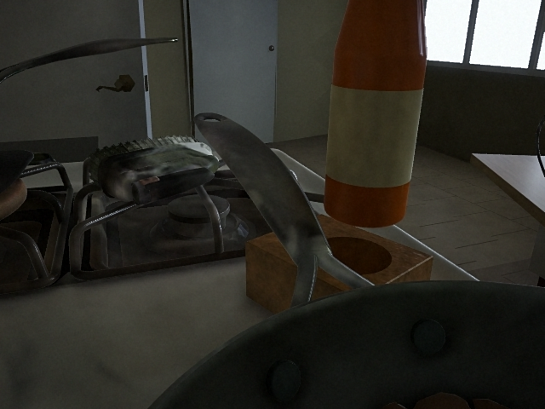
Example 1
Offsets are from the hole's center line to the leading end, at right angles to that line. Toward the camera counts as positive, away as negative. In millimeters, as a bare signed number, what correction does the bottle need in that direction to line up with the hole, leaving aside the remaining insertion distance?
8
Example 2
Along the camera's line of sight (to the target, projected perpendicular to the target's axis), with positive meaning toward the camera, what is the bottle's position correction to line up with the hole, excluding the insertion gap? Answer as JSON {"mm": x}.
{"mm": 8}
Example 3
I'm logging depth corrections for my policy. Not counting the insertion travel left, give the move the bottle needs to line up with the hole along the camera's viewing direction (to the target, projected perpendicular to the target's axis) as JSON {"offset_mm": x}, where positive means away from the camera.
{"offset_mm": -8}
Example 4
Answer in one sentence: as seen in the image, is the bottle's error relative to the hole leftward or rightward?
Its error is rightward.
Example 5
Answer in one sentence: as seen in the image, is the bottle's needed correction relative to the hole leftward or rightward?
Its needed correction is leftward.
